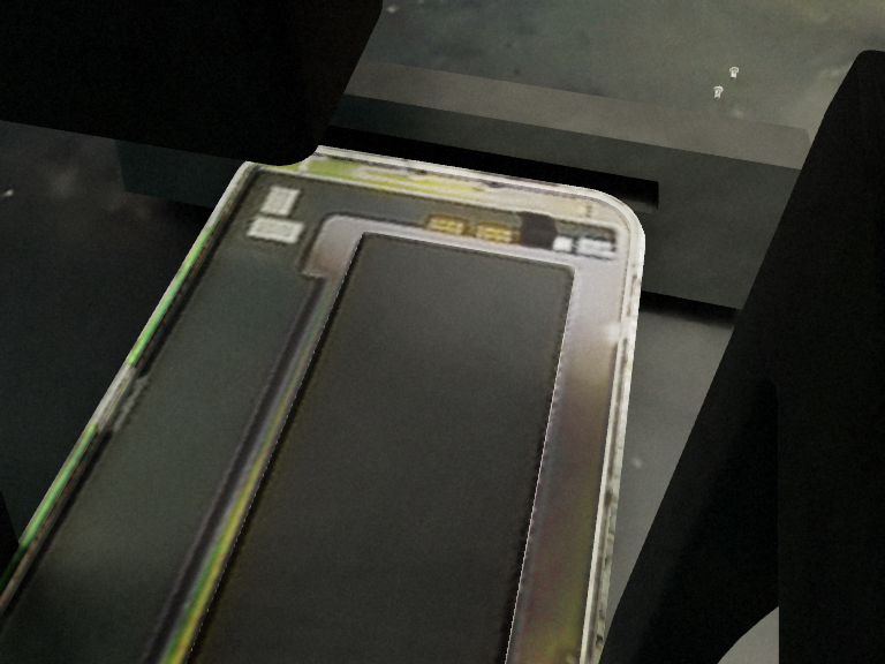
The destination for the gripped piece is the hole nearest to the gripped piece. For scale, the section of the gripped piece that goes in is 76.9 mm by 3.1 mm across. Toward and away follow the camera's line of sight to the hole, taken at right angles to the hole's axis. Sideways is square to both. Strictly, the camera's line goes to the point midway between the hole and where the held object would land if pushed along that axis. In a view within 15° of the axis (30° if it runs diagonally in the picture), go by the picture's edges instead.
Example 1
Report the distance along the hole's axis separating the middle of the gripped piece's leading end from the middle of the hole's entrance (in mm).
7.9 mm
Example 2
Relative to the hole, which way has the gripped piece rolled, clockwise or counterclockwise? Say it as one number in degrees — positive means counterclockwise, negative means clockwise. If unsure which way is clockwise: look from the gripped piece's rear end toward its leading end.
1
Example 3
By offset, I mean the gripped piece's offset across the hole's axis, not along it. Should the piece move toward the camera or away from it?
away
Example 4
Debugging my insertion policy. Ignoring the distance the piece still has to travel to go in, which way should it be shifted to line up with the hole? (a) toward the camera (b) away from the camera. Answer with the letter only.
b
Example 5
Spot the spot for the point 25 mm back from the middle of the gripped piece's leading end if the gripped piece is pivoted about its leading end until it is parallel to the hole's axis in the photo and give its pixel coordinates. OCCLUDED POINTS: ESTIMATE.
[416, 235]
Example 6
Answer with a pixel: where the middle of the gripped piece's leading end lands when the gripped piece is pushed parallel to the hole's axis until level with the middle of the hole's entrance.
[459, 150]
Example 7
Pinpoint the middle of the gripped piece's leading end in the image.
[450, 168]
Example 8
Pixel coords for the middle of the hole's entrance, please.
[457, 163]
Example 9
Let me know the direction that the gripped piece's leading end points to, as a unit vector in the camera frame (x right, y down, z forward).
[0.24, -0.76, 0.60]
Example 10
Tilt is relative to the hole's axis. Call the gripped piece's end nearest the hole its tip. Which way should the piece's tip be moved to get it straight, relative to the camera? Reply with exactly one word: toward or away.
away
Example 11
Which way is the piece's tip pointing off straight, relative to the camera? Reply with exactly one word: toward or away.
toward
